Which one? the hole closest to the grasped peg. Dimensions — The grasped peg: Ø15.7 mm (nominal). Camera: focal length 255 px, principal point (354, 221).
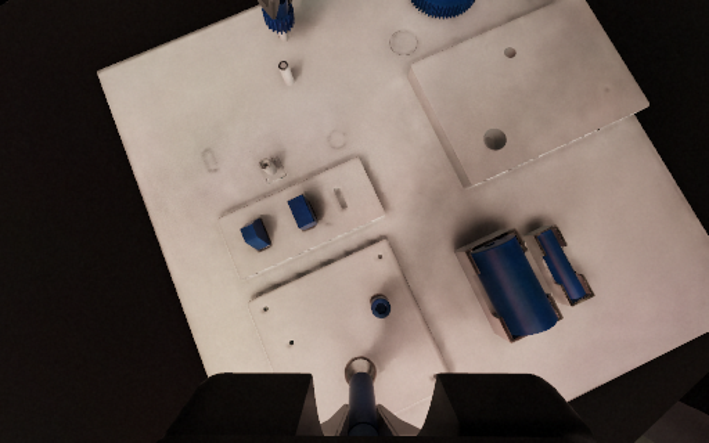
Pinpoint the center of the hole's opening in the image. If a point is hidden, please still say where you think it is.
(360, 373)
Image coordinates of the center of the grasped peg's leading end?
(361, 384)
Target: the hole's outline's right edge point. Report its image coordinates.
(374, 372)
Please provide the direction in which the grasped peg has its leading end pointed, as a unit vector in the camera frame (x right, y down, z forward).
[0.01, 0.11, 0.99]
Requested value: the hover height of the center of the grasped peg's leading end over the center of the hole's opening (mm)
11
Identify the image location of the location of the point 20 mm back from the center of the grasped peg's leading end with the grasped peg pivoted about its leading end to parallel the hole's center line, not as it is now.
(362, 402)
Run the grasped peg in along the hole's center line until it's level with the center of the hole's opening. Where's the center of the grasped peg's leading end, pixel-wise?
(360, 376)
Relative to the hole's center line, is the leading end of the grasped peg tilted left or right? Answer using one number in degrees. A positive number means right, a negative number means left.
0
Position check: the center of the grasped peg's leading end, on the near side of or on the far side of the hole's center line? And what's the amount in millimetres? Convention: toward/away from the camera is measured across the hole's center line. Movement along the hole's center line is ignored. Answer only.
2 mm to the far side
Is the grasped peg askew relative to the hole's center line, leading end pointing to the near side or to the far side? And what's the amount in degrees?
0 degrees
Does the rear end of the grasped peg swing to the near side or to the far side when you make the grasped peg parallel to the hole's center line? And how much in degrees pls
0 degrees
